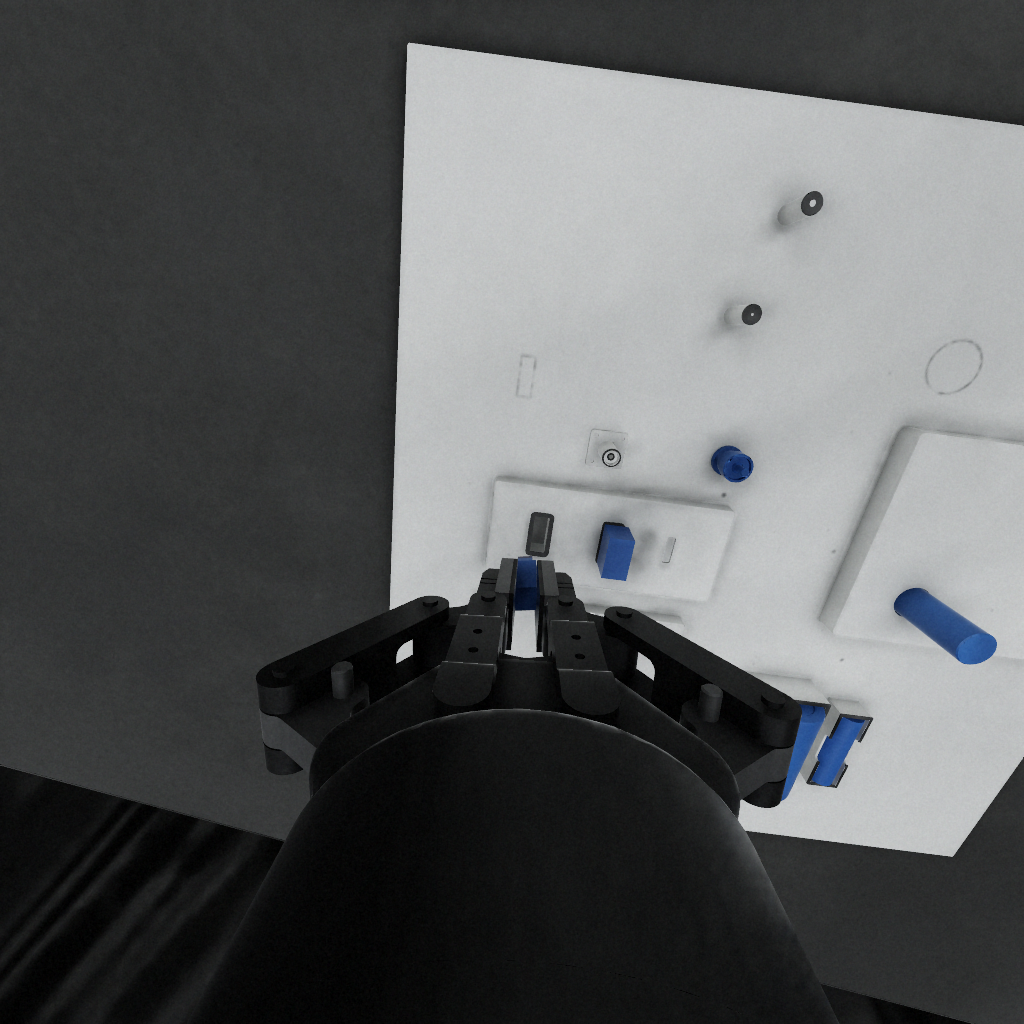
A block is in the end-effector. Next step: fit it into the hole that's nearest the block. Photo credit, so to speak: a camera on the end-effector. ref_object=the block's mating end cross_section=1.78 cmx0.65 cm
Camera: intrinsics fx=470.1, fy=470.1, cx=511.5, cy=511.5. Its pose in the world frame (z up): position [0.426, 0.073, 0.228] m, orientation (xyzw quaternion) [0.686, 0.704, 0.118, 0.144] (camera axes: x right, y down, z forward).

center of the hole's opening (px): [539, 534]
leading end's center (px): [526, 575]
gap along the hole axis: 27.4 mm
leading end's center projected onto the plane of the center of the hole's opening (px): [526, 548]
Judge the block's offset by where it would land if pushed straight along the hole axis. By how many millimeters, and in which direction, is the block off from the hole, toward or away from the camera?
7.4 mm away from the camera
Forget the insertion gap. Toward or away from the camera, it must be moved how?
Toward the camera
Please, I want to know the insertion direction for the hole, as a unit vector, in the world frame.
[0.00, 0.00, -1.00]
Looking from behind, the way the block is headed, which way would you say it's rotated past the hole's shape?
Counterclockwise.
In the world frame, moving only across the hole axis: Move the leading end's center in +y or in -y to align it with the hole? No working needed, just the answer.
+y
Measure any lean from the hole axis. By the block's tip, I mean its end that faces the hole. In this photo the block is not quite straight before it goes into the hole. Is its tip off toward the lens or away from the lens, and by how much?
Away from the lens, 8.7°
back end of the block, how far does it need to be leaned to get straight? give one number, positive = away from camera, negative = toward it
+8.7°
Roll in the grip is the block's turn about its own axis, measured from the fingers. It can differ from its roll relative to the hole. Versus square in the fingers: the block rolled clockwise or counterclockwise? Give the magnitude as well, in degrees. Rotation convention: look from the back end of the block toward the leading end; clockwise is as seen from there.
counterclockwise, 5.8°
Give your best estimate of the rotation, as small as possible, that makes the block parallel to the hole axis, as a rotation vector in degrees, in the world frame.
[0, 9, 0]
